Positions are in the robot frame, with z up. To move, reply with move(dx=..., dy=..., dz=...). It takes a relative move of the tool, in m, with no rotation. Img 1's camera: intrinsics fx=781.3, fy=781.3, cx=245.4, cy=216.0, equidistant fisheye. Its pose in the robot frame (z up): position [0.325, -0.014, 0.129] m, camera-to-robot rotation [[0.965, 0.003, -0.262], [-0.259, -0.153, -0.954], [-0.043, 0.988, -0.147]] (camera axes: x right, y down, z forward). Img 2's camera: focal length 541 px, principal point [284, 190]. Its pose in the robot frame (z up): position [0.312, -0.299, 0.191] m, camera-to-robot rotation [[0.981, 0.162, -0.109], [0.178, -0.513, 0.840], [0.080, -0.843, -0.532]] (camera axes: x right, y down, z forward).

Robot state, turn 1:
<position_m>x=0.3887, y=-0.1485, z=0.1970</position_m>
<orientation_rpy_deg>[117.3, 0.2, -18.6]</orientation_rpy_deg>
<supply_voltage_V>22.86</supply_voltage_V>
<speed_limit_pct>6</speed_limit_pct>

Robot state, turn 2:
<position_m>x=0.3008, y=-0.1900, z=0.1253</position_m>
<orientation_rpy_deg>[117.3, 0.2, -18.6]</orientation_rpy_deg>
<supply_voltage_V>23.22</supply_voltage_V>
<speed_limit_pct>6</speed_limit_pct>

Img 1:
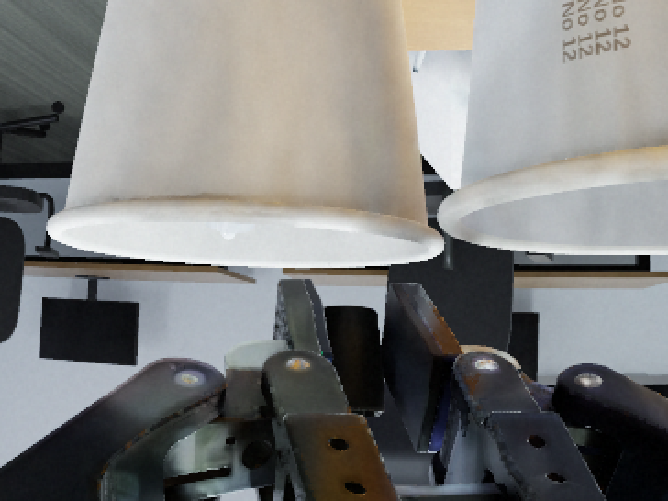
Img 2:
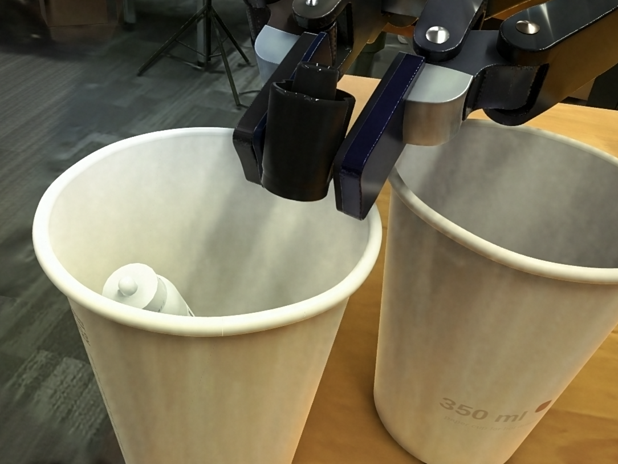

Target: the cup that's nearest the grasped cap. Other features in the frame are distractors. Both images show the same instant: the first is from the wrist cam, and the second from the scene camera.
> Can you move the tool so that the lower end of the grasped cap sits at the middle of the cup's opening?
move(dx=-0.0214, dy=0.0092, dz=-0.0133)
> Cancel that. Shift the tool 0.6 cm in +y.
move(dx=0.0000, dy=0.0060, dz=0.0000)
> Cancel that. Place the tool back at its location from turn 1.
move(dx=0.0879, dy=0.0415, dz=0.0717)
